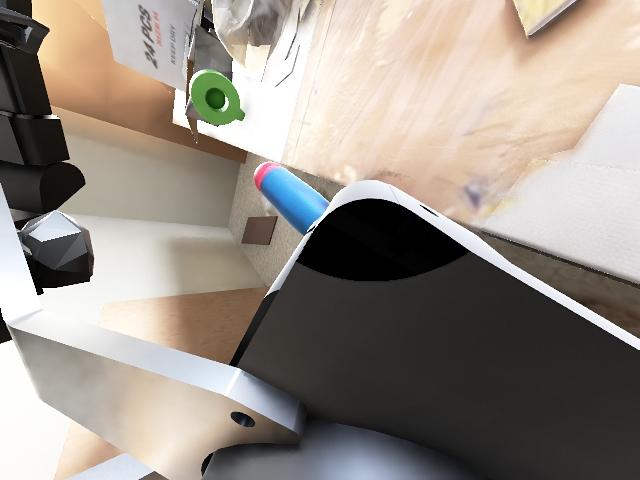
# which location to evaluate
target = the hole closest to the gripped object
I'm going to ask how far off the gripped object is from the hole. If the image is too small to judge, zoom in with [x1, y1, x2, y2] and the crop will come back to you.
[180, 40, 410, 270]
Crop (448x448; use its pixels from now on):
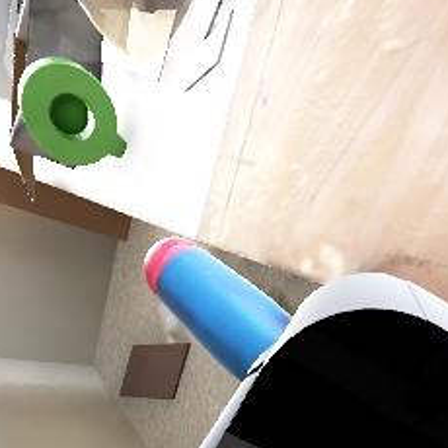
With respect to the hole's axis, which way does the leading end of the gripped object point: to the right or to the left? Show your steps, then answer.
Leading end at (165, 261)
50 mm back along its center line: (244, 331)
If it were straight, that would be at (212, 329)
The difference has a component of 35.0 px to the right
At about 2.79 px/mm, that's 35.0 / 2.79 = 12.5 mm
Its rear end leans asin(12.5 / 50) = 14° that way, so its leading end points to the left
Answer: left
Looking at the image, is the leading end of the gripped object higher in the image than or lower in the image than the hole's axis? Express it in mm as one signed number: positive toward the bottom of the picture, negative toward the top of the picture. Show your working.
Leading end at (165, 261), hole at (72, 118)
Gap along the axis ≈ 250.7 mm
Pushed straight in, it lands at (66, 115)
Its miss has a component of 3.8 px toward the top of the picture
Scale that way ≈ 1.58 px/mm
Offset = 3.8 / 1.58 = 2.4 mm
Answer: -2.4
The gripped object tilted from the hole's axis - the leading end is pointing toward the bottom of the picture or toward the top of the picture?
up
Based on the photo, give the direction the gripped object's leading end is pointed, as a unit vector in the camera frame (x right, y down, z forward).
[-0.67, -0.63, 0.39]
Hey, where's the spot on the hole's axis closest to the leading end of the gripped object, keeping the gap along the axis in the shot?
(175, 264)
